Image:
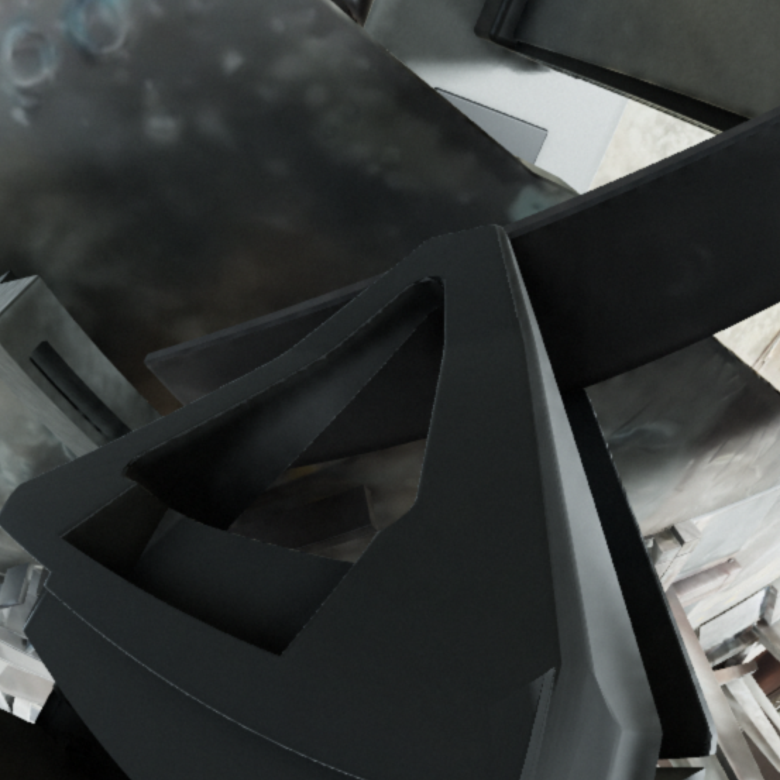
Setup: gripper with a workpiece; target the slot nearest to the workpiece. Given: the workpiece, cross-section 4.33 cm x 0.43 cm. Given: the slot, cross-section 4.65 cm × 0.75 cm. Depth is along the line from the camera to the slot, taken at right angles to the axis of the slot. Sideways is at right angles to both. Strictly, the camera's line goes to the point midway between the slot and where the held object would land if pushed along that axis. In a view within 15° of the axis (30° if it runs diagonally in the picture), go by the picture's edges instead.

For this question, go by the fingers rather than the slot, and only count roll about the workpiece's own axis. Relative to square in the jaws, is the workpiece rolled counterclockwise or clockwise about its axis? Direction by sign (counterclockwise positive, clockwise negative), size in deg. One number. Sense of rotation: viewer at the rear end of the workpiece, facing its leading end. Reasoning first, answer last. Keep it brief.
Across its leading end, its midline runs from [145, 357] to [256, 470]
Square in the fingers, that would run from [144, 359] to [256, 468]
So it's rolled about 2° clockwise
Final answer: -2

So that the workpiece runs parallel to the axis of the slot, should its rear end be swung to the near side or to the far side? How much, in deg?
9° to the near side

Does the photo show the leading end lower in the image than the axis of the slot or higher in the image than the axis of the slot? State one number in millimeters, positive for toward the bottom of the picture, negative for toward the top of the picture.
-3.2

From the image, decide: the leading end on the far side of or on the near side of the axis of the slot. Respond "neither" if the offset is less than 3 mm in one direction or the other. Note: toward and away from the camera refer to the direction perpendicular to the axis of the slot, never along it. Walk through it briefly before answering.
Leading end at [203, 419], slot at [92, 409]
Gap along the axis ≈ 35.3 mm
Pushed straight in, it lands at [134, 407]
Its miss has a component of 41.7 px to the far side
Scale that way ≈ 3.07 px/mm
Offset = 41.7 / 3.07 = 13.6 mm
Final answer: Far side

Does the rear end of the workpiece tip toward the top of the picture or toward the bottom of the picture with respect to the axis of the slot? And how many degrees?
15° up

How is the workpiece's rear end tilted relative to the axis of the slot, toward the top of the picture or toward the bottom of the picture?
Up

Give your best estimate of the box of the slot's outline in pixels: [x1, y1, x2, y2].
[27, 338, 154, 470]

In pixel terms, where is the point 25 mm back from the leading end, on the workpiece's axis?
[281, 401]

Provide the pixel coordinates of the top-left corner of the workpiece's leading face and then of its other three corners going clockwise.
[149, 351], [258, 464], [254, 476], [141, 364]

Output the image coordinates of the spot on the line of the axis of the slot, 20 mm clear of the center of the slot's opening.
[124, 417]
